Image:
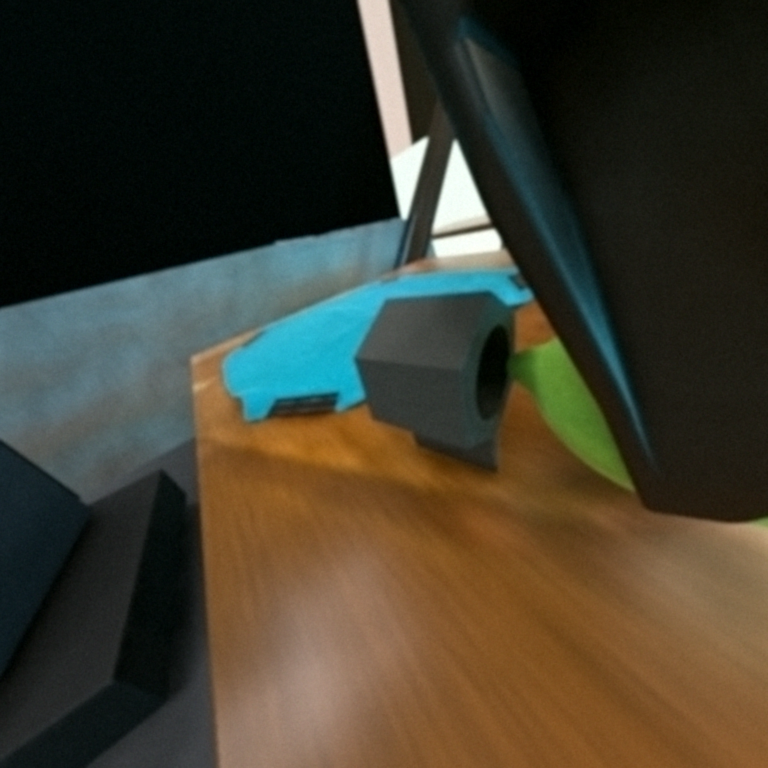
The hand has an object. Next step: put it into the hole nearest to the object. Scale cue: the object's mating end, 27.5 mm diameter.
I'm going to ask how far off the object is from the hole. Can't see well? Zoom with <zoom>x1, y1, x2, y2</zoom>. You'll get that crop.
<zoom>410, 240, 630, 460</zoom>
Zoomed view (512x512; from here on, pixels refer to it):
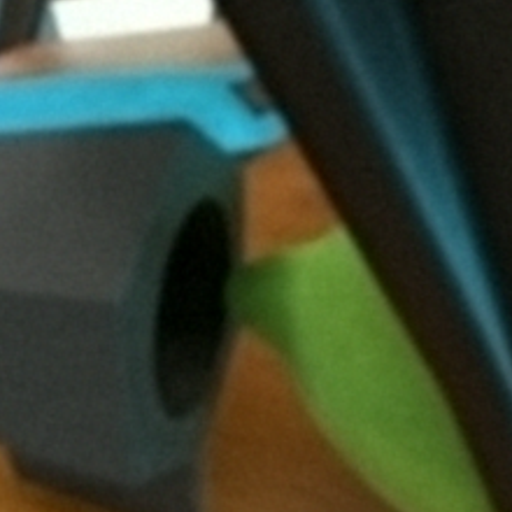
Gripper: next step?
Swing the object's tail end 7° toward the top of the picture and 6° nearer to the camera, pivoting on its leading end. Shift the object 3.6 mm toward the bottom of the picture and 5.2 mm nearer to the camera. Then guide it straight in.
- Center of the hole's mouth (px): [197, 310]
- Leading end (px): [225, 285]
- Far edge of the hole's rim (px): [228, 312]
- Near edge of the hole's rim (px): [155, 309]
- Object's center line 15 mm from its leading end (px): [361, 313]
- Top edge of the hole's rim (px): [213, 196]
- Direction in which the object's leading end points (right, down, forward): [-0.81, -0.26, 0.53]
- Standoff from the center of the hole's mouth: 1.5 mm
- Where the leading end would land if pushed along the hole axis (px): [213, 284]
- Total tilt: 9°
